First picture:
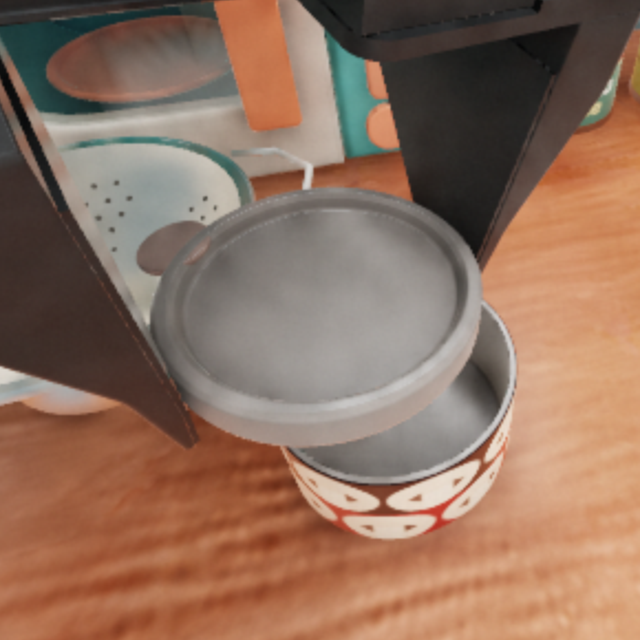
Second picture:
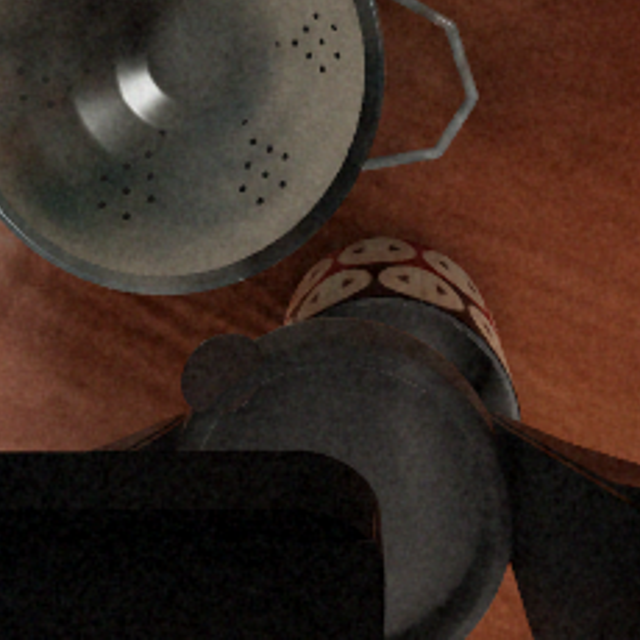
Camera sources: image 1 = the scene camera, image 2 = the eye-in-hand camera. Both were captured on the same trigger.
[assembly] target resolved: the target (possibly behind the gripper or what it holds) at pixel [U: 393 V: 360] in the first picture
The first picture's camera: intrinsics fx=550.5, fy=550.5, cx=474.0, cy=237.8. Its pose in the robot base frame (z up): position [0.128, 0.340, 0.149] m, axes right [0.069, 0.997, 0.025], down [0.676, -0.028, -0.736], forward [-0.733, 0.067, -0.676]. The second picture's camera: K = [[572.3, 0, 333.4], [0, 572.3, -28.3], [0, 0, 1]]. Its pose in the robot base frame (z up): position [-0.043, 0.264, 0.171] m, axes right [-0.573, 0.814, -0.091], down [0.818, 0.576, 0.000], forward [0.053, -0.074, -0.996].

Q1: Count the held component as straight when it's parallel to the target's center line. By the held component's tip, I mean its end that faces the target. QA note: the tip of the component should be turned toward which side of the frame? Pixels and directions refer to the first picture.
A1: Right
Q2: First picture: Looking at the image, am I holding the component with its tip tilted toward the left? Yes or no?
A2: Yes
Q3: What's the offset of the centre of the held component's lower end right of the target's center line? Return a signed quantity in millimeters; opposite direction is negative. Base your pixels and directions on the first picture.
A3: -12.3
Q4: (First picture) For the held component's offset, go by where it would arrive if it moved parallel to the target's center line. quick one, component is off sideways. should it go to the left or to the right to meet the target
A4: to the right
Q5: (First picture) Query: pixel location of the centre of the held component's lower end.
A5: (329, 307)
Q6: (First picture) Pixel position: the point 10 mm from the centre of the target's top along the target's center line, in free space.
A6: (390, 336)
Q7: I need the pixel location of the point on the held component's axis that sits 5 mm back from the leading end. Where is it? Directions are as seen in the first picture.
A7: (327, 291)
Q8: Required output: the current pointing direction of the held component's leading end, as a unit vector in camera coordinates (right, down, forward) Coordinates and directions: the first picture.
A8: [-0.09, 0.76, 0.65]
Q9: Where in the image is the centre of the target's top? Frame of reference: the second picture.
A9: (389, 425)
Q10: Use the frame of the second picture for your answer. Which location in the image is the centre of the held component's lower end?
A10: (338, 476)
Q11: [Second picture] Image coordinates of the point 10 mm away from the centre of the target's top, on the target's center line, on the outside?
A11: (390, 460)
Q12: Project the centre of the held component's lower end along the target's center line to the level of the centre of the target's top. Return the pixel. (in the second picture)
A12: (345, 395)
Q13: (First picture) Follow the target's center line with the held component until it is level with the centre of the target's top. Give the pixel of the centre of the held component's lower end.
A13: (343, 365)
